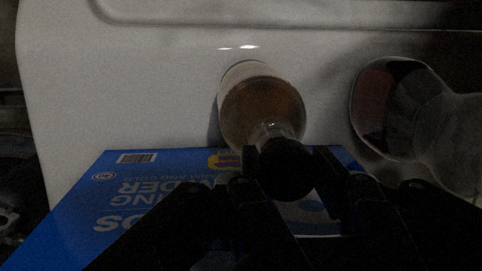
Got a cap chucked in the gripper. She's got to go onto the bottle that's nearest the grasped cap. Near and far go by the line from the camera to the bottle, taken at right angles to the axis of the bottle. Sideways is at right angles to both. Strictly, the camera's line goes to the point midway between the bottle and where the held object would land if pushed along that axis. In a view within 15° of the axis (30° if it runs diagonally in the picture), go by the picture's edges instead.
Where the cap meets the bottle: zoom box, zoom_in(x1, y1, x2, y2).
zoom_in(220, 110, 330, 220)
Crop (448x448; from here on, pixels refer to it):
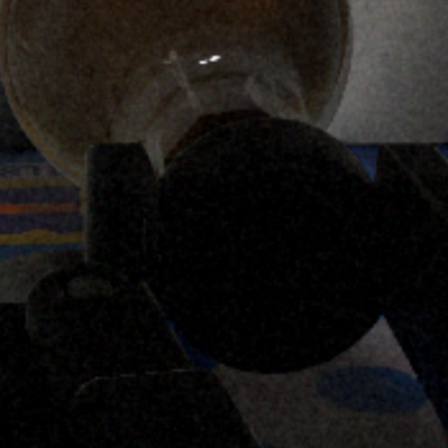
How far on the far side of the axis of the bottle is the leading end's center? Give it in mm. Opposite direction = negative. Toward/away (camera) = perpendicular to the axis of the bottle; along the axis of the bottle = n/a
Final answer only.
-2.2
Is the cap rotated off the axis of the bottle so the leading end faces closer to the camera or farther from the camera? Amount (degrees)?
farther, 2 deg
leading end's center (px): [261, 226]
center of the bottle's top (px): [236, 176]
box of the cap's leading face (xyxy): [144, 116, 377, 330]
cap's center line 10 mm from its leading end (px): [275, 259]
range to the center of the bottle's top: 18.9 cm
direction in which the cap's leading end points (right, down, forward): [-0.05, -0.32, 0.95]
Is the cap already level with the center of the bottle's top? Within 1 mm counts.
no
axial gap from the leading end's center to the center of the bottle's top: 21.4 mm
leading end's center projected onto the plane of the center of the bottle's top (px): [232, 163]
